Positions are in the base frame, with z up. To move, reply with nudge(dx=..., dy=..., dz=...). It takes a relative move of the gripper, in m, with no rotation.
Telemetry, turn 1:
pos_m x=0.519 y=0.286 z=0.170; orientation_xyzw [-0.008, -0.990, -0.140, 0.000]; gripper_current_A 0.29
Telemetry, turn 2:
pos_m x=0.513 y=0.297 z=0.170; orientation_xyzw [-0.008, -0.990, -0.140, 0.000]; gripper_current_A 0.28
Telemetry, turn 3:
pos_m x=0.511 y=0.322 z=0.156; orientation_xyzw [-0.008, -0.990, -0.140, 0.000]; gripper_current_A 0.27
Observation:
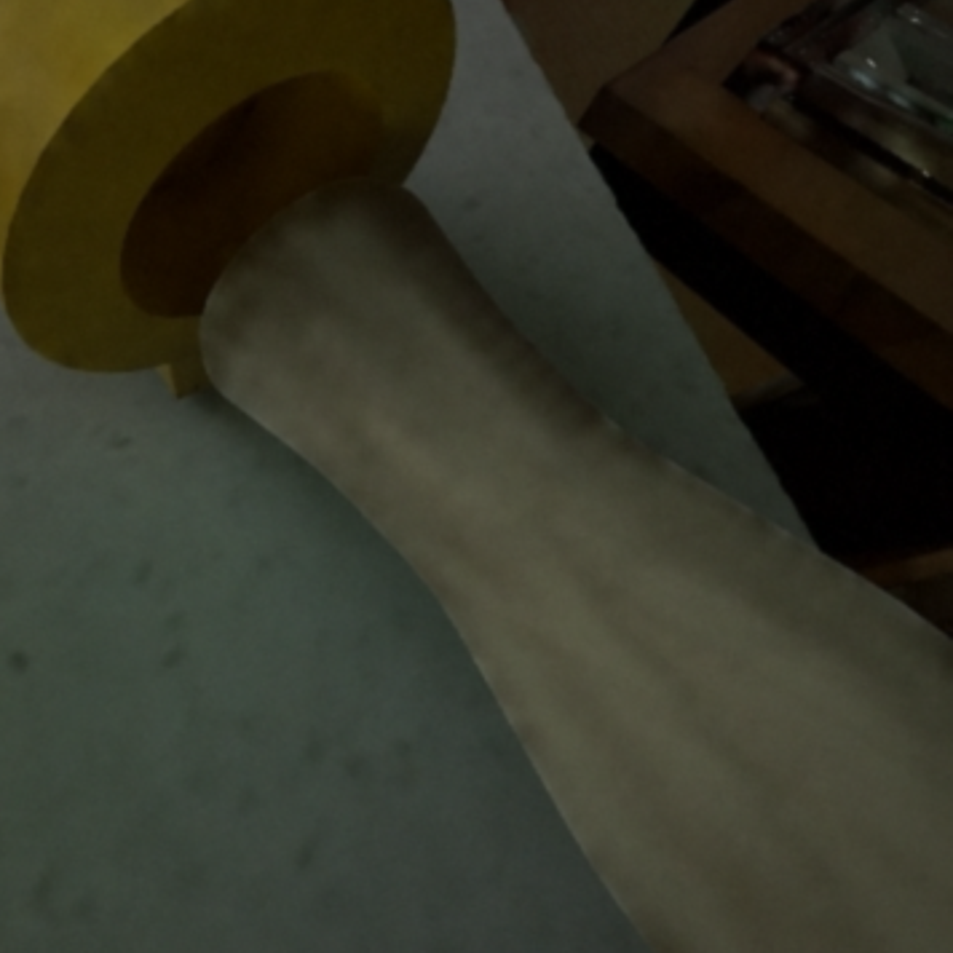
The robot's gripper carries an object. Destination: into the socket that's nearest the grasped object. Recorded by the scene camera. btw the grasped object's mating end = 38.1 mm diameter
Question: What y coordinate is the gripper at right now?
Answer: 0.322 m
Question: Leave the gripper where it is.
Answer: nudge(dx=0.000, dy=0.000, dz=0.000)
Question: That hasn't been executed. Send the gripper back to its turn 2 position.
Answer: nudge(dx=0.002, dy=-0.025, dz=0.014)
